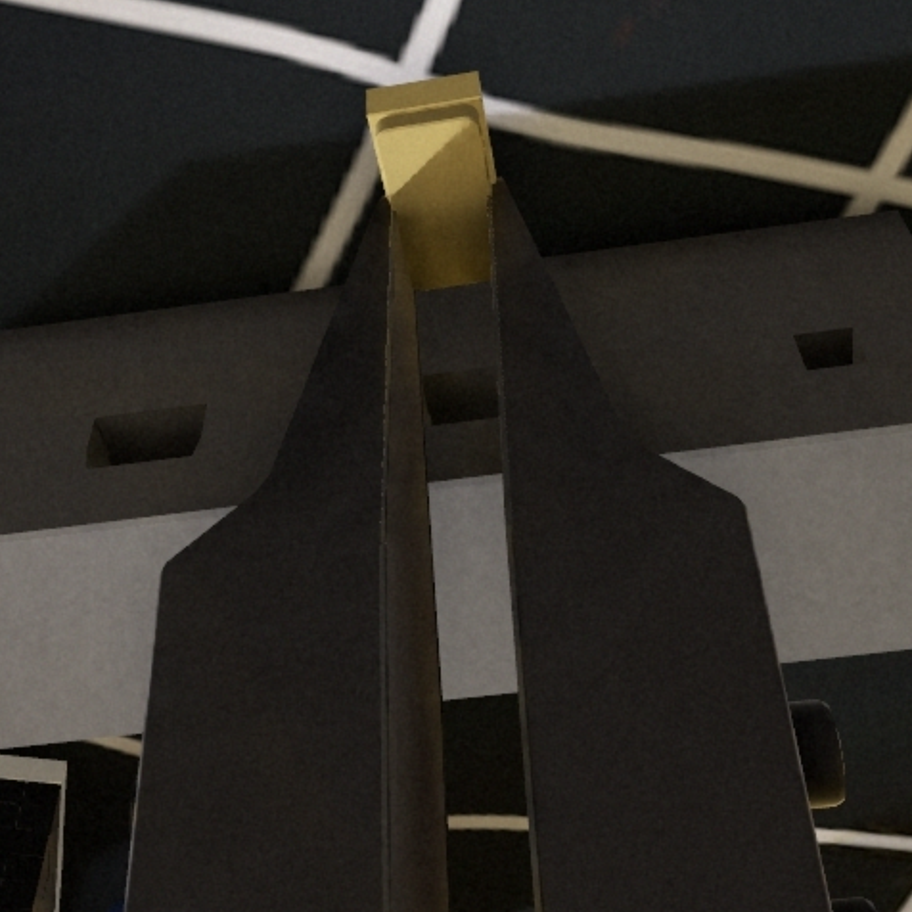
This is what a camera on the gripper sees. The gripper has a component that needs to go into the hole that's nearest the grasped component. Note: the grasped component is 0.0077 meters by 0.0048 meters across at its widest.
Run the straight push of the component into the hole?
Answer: No. Swing the component's tail end 9.0 degrees away from the camera, pivoting on its leading end. Move the component 3.2 mm away from the camera. Then slide it straight in.
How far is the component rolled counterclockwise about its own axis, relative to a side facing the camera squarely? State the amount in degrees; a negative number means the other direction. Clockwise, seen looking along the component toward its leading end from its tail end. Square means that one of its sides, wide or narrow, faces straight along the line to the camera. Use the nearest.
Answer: -4.3
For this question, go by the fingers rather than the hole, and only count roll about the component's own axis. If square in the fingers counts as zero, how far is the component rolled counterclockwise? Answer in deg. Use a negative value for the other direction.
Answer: 1.7
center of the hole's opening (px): (480, 393)
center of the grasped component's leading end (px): (458, 268)
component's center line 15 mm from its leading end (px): (424, 105)
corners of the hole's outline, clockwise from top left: (421, 375), (537, 360), (543, 411), (421, 427)
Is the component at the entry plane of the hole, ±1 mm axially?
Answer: no
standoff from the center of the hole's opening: 14.3 mm
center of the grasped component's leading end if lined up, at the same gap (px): (455, 245)
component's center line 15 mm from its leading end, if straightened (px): (427, 87)
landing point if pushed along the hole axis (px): (483, 418)
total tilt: 9.1 degrees
